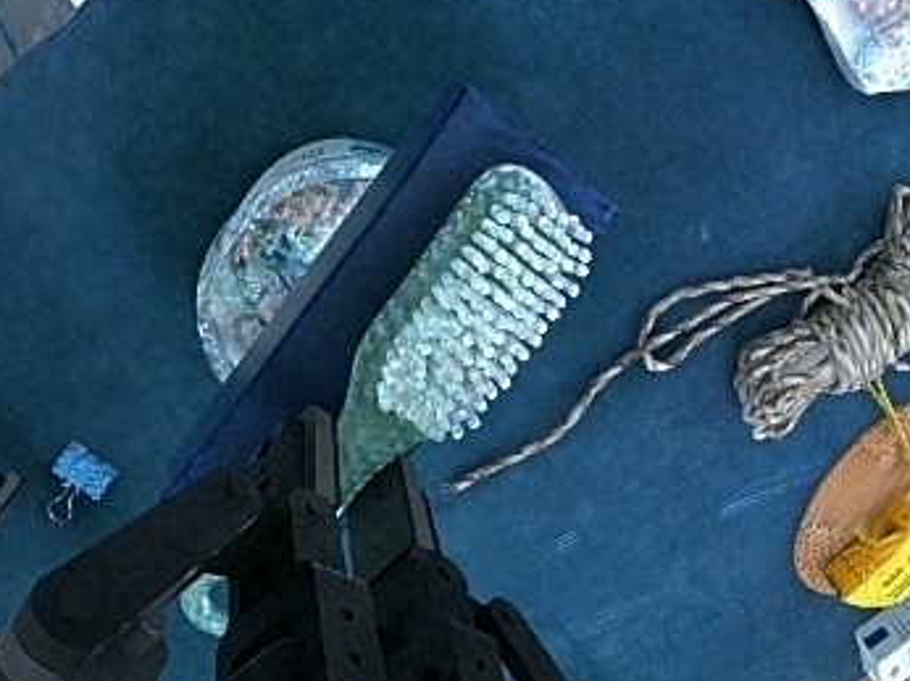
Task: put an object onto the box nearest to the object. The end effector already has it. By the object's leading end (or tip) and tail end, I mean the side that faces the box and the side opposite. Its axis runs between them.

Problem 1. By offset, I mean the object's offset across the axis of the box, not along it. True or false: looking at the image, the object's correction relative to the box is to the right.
True
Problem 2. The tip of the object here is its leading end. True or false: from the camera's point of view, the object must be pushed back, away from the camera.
False
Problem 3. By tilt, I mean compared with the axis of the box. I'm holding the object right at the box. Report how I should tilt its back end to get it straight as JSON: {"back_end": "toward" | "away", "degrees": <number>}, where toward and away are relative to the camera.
{"back_end": "away", "degrees": 4}
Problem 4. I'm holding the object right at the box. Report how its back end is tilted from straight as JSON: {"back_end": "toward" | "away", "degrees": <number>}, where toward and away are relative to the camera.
{"back_end": "toward", "degrees": 4}
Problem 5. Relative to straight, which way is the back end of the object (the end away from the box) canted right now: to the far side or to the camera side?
Camera side
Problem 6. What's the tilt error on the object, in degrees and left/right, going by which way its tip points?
4° left
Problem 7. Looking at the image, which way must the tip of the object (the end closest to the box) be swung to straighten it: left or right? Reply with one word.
right
